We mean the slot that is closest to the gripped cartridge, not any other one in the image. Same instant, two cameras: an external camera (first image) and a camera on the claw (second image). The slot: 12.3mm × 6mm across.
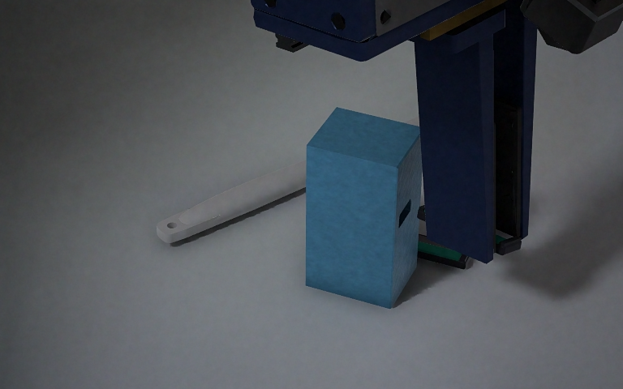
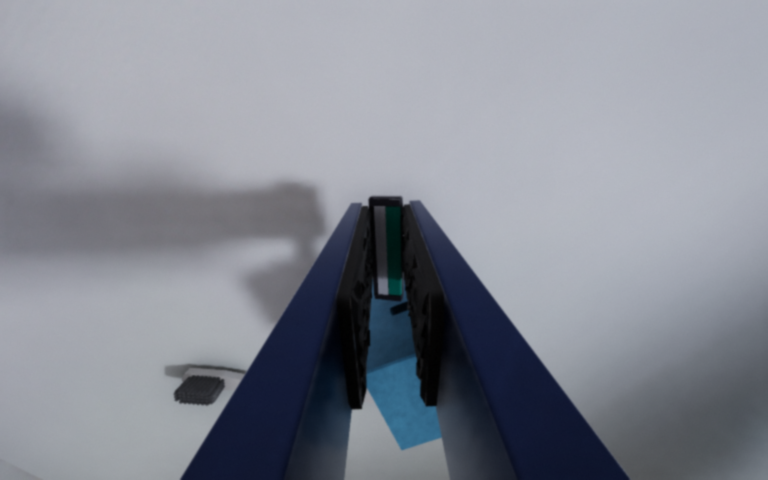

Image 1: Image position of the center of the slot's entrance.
(404, 213)
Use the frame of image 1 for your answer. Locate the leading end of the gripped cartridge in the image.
(426, 209)
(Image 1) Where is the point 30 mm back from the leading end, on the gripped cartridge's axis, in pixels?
(493, 238)
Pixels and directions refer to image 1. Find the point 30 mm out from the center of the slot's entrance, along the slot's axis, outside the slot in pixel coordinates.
(485, 233)
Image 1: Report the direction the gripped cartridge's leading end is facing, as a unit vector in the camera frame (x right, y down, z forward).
[-0.72, -0.33, 0.61]
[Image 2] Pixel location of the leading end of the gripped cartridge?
(388, 297)
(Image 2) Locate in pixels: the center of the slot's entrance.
(405, 306)
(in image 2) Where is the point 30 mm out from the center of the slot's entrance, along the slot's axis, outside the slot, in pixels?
(374, 237)
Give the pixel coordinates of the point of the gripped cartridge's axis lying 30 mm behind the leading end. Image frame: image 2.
(386, 221)
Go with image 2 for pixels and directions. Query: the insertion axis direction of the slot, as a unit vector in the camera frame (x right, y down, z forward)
[0.38, 0.88, 0.27]
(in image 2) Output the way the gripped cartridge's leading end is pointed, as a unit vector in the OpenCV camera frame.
[0.04, 0.93, 0.37]
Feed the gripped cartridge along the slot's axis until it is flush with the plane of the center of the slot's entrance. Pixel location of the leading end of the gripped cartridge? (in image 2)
(395, 311)
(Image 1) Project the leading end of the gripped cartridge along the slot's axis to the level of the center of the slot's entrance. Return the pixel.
(409, 205)
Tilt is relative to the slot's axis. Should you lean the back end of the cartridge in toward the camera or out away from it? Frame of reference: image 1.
away
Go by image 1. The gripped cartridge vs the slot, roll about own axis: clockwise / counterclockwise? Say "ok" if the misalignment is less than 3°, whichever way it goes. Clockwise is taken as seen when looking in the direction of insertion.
Clockwise
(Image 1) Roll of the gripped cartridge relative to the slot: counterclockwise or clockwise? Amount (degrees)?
Clockwise, 15.8°
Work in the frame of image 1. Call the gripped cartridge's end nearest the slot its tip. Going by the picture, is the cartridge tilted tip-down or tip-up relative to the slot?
tip-up
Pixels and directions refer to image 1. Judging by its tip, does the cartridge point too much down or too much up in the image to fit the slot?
up
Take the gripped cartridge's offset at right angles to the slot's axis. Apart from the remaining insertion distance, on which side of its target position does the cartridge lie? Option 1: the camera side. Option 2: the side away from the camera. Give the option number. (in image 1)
2
